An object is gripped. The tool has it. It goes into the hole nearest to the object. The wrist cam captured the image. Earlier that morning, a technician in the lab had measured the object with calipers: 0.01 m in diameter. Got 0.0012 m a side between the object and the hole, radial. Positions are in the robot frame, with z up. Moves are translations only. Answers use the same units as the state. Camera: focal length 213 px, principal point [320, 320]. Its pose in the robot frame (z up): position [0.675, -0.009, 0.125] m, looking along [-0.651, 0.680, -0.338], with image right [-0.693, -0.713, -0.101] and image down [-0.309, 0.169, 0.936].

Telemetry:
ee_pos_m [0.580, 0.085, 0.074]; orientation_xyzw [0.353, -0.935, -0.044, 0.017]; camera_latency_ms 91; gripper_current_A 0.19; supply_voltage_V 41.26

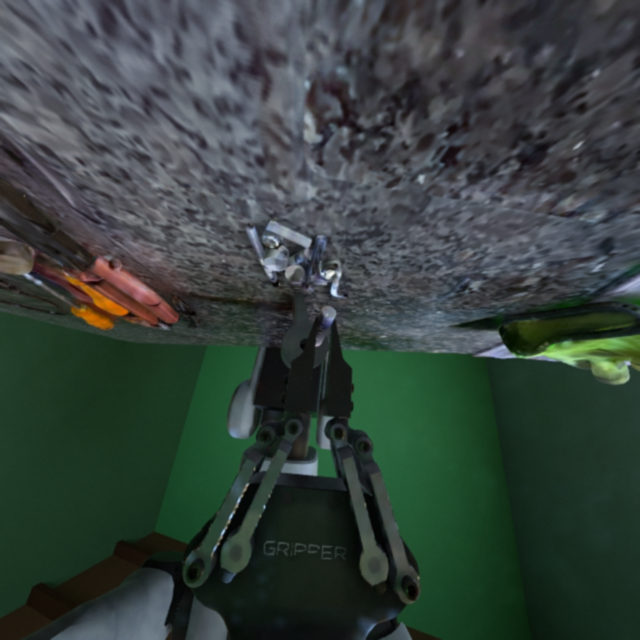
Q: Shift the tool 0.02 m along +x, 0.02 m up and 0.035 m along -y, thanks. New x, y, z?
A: [0.600, 0.050, 0.094]
